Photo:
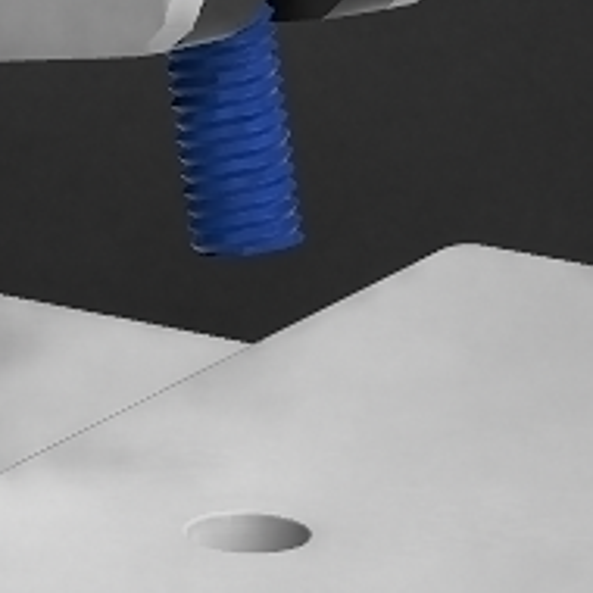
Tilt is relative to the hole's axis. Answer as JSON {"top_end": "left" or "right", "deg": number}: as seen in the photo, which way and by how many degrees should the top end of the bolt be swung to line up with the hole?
{"top_end": "right", "deg": 10}
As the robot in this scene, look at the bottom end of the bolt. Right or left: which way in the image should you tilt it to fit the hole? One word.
left
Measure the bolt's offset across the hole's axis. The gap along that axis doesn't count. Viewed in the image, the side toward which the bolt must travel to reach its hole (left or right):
Right
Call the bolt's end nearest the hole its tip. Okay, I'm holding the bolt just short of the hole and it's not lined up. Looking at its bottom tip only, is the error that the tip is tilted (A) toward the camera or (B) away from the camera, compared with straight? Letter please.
A
